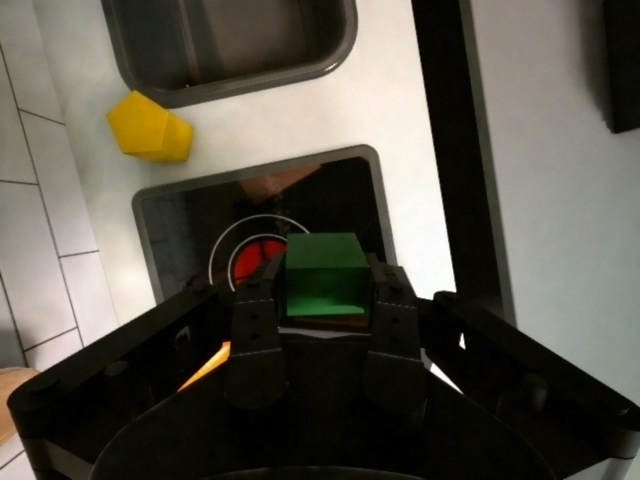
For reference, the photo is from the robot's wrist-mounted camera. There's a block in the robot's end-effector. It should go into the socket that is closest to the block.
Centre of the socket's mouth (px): (339, 297)
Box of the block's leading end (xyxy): [286, 272, 364, 316]
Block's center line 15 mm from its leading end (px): (323, 267)
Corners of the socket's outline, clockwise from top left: (305, 275), (370, 280), (381, 323), (299, 317)
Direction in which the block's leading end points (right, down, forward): [-0.02, 0.91, 0.42]
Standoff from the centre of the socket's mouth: 4.9 mm
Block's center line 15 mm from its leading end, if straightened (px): (325, 266)
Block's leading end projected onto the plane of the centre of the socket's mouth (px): (322, 299)
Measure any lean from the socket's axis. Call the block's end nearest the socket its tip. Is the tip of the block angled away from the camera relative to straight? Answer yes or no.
yes
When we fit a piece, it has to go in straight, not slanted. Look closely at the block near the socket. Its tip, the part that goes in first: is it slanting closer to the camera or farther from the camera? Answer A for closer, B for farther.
B
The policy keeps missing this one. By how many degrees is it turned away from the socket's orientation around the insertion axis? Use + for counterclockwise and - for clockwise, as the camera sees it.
6.1°
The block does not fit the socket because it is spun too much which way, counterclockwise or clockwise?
counterclockwise
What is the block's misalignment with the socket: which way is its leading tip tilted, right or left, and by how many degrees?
Right, 3.0 degrees
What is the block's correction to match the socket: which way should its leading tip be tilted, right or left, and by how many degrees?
Left, 3.0 degrees
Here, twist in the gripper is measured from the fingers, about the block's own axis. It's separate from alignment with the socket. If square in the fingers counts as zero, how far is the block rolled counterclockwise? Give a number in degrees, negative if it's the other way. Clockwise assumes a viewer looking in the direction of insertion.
5.7
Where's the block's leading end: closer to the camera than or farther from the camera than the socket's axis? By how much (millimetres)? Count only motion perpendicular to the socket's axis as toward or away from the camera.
4.1 mm closer
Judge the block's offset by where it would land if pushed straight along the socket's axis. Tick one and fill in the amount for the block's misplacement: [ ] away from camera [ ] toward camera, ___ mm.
Toward camera, 4.1 mm
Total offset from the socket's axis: 10.1 mm
